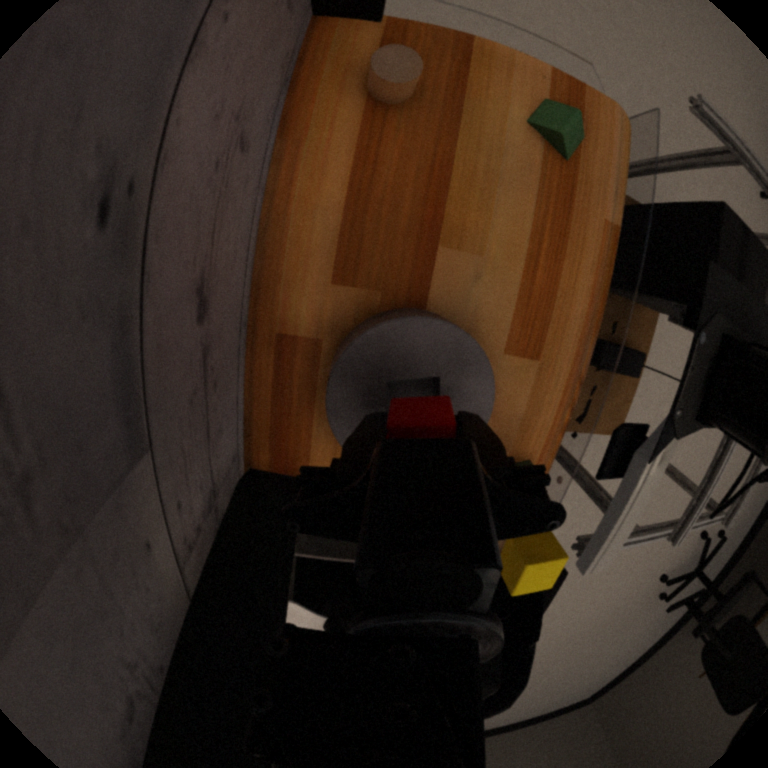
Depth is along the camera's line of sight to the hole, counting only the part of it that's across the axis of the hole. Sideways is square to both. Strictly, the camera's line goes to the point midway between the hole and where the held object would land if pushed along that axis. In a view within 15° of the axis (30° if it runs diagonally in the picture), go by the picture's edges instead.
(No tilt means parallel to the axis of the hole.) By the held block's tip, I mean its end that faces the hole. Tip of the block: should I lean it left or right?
Left.
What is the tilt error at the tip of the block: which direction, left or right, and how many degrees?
Right, 11°
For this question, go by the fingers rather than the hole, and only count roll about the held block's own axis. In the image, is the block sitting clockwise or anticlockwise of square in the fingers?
anticlockwise
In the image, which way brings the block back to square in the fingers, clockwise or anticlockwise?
clockwise
